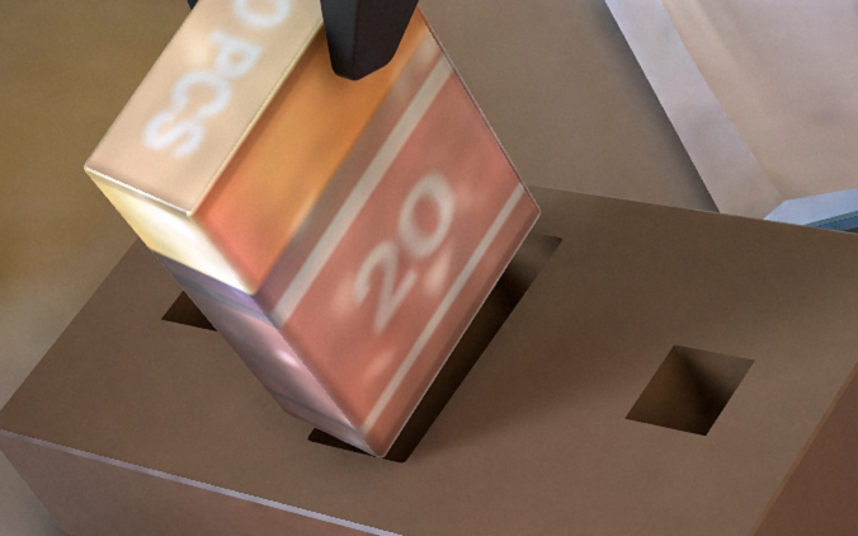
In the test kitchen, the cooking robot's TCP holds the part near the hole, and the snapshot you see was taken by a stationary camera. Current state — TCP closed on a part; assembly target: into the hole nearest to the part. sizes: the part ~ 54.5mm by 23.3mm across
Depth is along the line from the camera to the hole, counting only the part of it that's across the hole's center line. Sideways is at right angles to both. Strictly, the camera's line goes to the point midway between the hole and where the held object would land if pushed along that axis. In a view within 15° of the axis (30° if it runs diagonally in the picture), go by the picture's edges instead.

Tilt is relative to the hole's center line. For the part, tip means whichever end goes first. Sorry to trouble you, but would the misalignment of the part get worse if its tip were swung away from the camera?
Yes
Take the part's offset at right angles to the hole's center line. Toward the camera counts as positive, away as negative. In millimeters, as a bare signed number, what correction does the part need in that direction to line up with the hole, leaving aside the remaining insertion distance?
-4.1
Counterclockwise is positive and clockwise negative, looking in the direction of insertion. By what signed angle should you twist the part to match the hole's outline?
+5°
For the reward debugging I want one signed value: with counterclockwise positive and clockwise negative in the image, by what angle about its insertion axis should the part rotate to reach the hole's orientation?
5°
